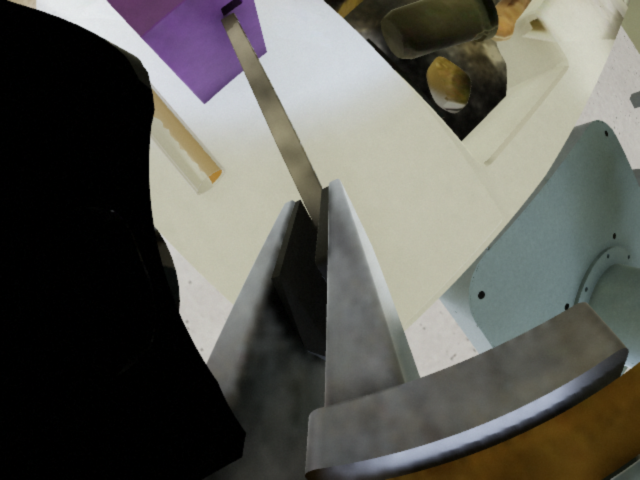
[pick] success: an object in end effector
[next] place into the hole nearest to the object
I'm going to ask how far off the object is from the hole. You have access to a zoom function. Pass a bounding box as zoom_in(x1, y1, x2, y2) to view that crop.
zoom_in(190, 0, 290, 100)
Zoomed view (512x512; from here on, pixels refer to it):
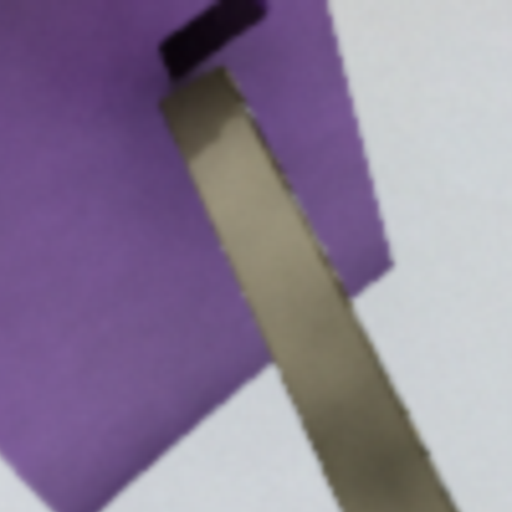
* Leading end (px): (194, 89)
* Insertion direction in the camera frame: [-0.67, -0.74, -0.08]
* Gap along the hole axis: 2 mm
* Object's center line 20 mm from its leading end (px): (281, 267)
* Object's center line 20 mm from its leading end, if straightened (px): (348, 222)
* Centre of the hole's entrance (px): (214, 28)
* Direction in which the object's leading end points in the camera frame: [-0.42, -0.90, -0.11]
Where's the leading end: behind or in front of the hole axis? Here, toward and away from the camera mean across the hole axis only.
Behind
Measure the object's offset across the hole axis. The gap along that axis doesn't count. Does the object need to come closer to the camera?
Yes.
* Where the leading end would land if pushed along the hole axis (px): (179, 76)
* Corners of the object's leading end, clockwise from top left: (155, 101), (221, 62), (234, 77), (169, 115)
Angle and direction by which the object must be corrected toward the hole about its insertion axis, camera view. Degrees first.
12° clockwise
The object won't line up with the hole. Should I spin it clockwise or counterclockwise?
Spin it 12° clockwise.
